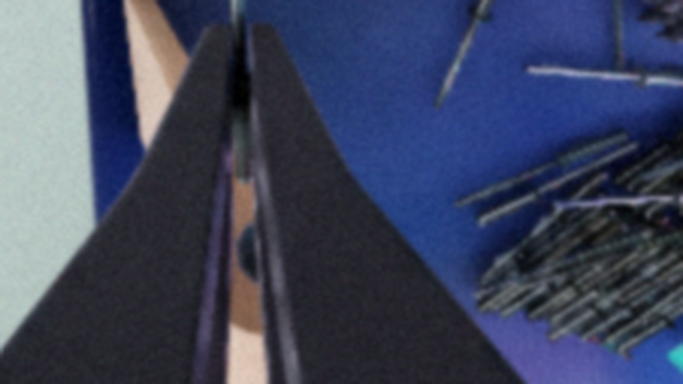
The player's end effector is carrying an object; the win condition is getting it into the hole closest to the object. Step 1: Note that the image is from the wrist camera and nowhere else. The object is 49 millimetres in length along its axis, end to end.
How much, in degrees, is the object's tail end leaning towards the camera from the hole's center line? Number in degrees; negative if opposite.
-0.5
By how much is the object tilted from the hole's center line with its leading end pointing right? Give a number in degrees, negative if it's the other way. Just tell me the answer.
0.4
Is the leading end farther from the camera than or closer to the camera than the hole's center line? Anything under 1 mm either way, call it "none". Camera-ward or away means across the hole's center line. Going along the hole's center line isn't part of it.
farther
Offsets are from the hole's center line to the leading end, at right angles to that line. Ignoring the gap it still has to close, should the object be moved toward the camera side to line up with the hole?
Yes
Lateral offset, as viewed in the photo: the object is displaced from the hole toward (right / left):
Left
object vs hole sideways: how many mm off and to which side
3.2 mm, left
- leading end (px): (246, 178)
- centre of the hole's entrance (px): (269, 250)
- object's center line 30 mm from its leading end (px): (238, 22)
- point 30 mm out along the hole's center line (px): (266, 107)
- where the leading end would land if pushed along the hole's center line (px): (248, 227)
